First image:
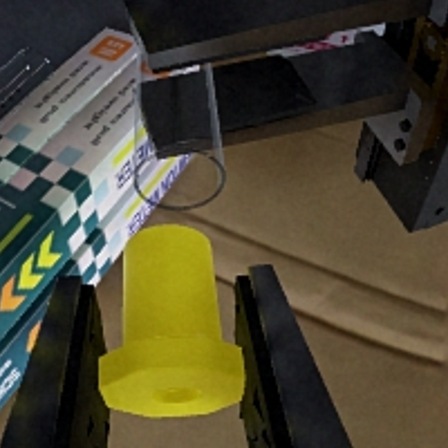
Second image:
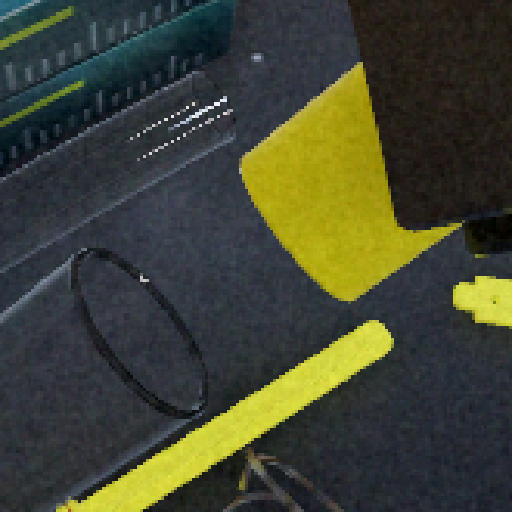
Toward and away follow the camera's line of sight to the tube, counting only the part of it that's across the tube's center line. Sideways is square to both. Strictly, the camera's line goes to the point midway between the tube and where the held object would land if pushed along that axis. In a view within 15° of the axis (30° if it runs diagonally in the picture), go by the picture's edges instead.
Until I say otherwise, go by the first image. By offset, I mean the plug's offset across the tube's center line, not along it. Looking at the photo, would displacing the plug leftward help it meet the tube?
No
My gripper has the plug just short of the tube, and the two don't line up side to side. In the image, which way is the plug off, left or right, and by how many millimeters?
Left, 2.9 mm
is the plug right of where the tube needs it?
no
